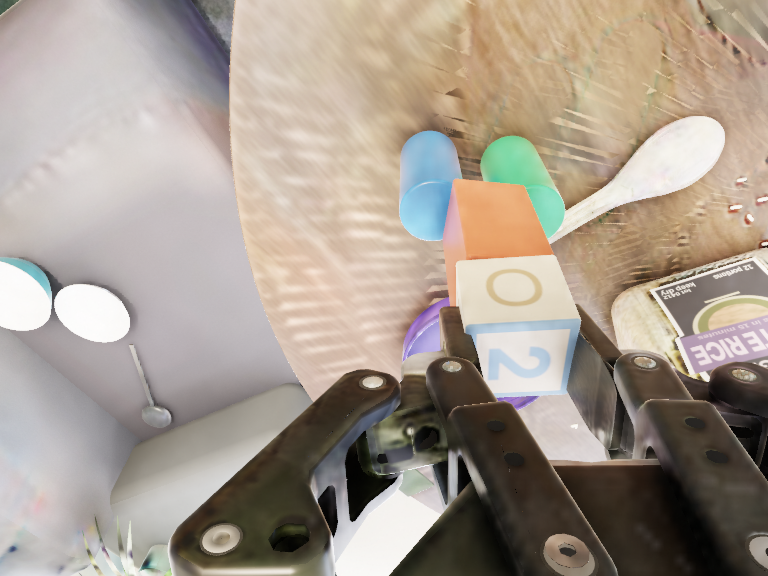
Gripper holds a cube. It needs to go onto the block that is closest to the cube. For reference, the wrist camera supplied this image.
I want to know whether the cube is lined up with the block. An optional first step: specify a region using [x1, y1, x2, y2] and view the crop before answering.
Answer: [410, 210, 590, 390]
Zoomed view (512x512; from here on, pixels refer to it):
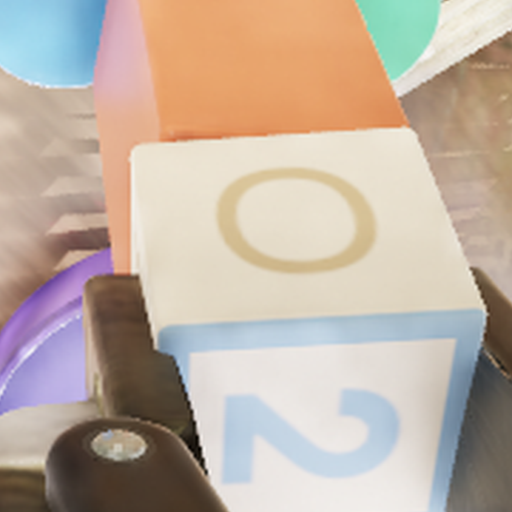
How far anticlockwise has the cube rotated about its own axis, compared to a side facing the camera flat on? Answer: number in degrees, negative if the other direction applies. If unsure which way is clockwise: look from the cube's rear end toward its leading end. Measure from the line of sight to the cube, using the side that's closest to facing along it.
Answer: -13
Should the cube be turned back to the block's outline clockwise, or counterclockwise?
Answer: clockwise
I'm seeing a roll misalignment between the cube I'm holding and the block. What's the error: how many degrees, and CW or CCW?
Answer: 11° CCW
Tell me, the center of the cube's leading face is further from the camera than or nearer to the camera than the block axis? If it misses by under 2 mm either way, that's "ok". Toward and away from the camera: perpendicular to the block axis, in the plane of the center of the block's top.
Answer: nearer
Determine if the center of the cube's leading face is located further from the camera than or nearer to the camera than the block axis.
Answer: nearer
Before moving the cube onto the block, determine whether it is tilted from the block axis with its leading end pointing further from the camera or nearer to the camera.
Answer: nearer
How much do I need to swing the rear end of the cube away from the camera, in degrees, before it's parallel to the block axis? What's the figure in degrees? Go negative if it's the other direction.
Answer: -3
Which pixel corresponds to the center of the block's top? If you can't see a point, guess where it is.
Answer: (265, 246)
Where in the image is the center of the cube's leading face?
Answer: (264, 239)
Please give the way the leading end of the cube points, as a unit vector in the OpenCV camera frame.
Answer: [0.02, -0.62, 0.78]
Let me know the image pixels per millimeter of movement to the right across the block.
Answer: 8.8
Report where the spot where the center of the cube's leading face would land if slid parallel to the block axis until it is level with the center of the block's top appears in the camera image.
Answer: (261, 227)
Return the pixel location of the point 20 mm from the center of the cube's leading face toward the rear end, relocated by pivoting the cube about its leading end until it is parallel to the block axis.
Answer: (293, 353)
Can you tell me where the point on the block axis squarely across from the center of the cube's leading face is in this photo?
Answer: (268, 259)
